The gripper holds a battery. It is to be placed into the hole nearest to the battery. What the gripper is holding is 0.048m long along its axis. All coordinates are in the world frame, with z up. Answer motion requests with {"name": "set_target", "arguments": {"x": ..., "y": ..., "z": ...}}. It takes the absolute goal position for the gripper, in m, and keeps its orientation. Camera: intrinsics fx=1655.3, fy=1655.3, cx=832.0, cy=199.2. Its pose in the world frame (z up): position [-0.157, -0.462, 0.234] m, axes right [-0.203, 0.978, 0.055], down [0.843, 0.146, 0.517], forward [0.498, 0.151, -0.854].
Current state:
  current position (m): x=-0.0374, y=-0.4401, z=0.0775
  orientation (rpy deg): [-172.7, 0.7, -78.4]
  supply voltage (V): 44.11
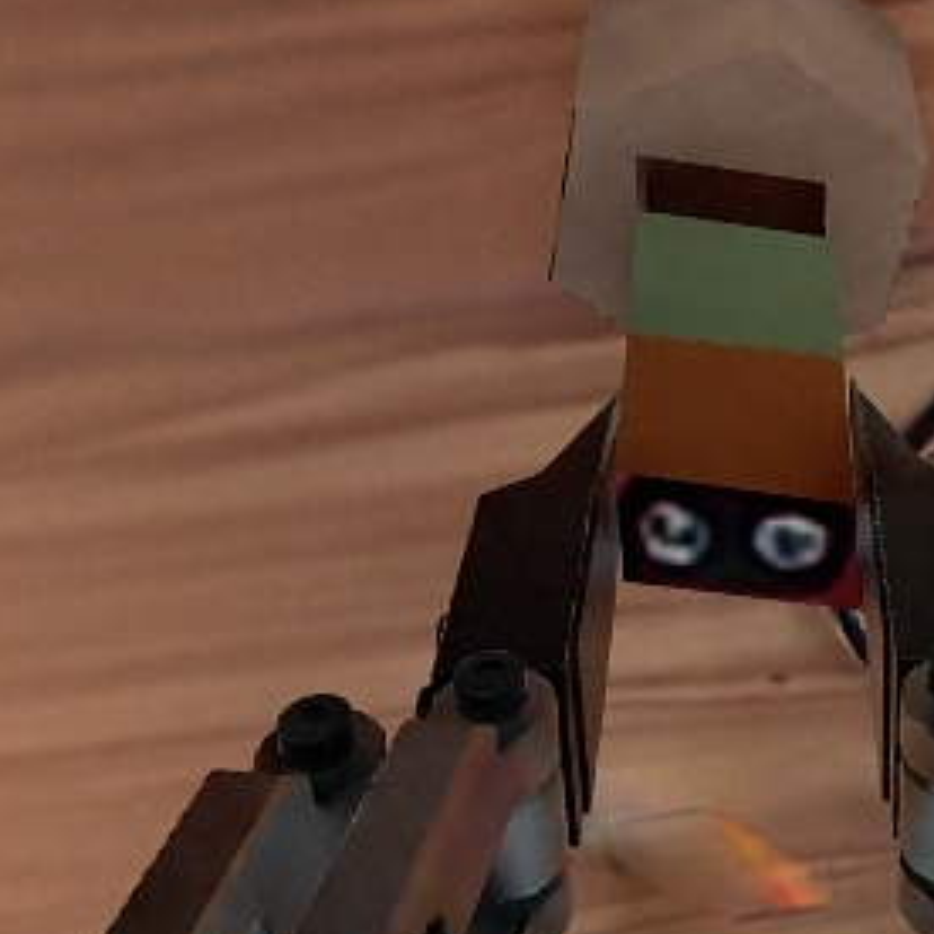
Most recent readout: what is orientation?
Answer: [-172.7, 0.7, -78.4]

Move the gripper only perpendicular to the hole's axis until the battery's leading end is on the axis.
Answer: {"name": "set_target", "arguments": {"x": -0.0373, "y": -0.4409, "z": 0.0775}}

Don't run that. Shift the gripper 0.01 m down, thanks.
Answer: {"name": "set_target", "arguments": {"x": -0.0374, "y": -0.4401, "z": 0.0675}}
